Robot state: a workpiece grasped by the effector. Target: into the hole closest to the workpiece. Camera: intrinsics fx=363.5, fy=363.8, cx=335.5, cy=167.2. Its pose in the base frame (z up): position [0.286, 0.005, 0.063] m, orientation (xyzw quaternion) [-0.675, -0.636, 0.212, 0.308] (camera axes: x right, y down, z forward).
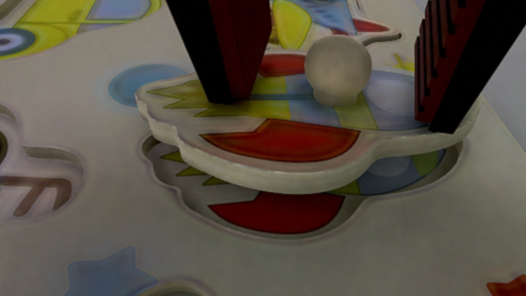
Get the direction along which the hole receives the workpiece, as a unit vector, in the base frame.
[0.00, 0.00, -1.00]
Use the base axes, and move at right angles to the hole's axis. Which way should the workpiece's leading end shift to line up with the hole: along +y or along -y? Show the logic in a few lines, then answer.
Move right ≈ -1.0 mm, along [0.12, 0.99, 0.00]
Move to the far side ≈ -0.8 mm, along [-0.99, 0.12, 0.00]
y: -1.0 × 0.99 + -0.8 × 0.12 = -1.1 mm
Answer: -y
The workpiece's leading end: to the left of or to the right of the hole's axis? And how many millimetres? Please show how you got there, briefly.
Bottom at (318, 115), hole at (311, 146)
Gap along the axis ≈ 8.1 mm
Pushed straight in, it lands at (315, 144)
Its miss has a component of 4.2 px right
Scale that way ≈ 4.44 px/mm
Offset = 4.2 / 4.44 = 0.9 mm
Answer: 0.9 mm right
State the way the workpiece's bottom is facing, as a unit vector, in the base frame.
[0.11, 0.00, -0.99]
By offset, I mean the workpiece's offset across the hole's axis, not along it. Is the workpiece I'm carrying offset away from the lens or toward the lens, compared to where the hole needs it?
It's offset away from the lens.
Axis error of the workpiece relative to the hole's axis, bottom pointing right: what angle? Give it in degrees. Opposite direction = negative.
0
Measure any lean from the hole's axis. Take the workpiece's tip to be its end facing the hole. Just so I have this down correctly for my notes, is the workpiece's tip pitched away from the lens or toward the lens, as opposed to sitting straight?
Toward
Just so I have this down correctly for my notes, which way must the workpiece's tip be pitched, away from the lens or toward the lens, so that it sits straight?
Away
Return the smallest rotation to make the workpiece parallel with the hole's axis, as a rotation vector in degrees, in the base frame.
[0, 6, 0]
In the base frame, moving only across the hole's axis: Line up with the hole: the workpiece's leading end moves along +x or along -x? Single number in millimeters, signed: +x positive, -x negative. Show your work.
Move right ≈ -1.0 mm, along [0.12, 0.99, 0.00]
Move to the far side ≈ -0.8 mm, along [-0.99, 0.12, 0.00]
x: -1.0 × 0.12 + -0.8 × -0.99 = 0.7 mm
Answer: 0.7
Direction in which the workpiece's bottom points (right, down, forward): [-0.10, 0.76, 0.64]
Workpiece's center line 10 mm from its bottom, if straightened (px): (322, 74)
